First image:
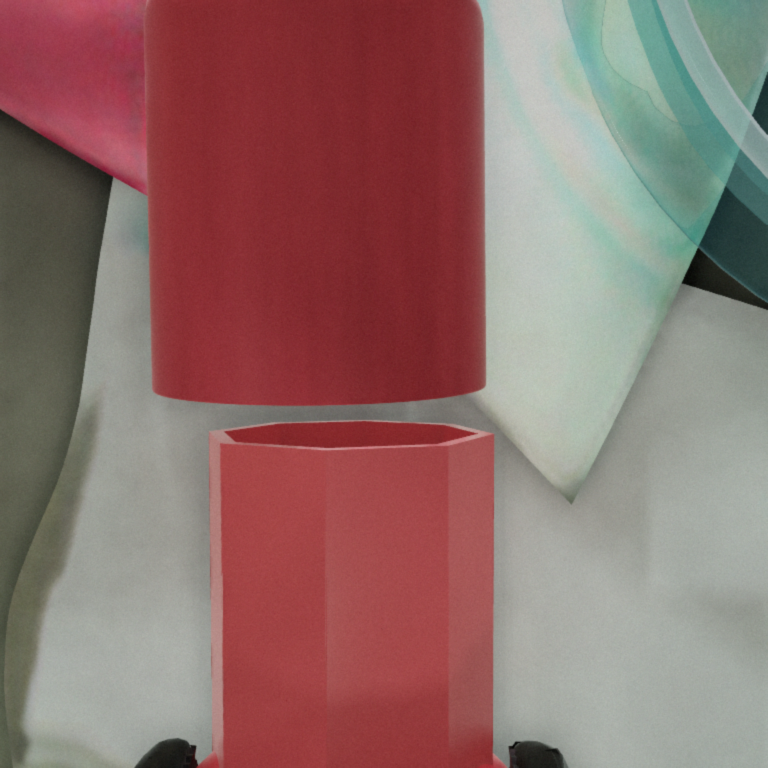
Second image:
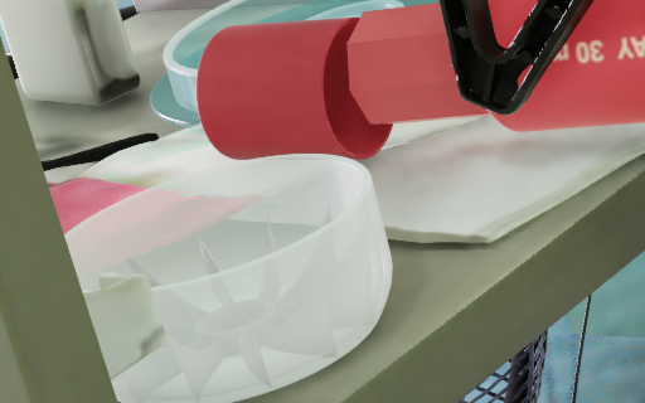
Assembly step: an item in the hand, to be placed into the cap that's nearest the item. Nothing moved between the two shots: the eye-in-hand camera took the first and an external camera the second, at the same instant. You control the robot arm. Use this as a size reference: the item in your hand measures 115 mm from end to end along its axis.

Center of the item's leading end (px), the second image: (379, 68)
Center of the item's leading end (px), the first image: (349, 432)
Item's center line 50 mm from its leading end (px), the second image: (564, 49)
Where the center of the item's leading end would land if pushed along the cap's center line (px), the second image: (364, 68)
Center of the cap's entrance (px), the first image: (321, 385)
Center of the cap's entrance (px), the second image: (360, 88)
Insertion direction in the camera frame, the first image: [-0.01, -1.00, -0.10]
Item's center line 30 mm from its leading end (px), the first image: (350, 728)
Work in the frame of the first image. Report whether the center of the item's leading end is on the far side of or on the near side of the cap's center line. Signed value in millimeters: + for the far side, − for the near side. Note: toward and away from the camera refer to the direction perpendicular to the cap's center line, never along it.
-4
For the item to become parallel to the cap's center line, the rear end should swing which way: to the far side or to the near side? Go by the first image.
Far side
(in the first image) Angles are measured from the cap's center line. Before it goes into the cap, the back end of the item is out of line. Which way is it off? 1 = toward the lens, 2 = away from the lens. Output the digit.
1
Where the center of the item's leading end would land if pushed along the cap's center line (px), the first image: (348, 389)
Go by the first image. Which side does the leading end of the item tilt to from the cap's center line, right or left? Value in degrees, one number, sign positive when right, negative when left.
1
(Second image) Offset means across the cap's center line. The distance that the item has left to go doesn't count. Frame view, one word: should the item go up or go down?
down
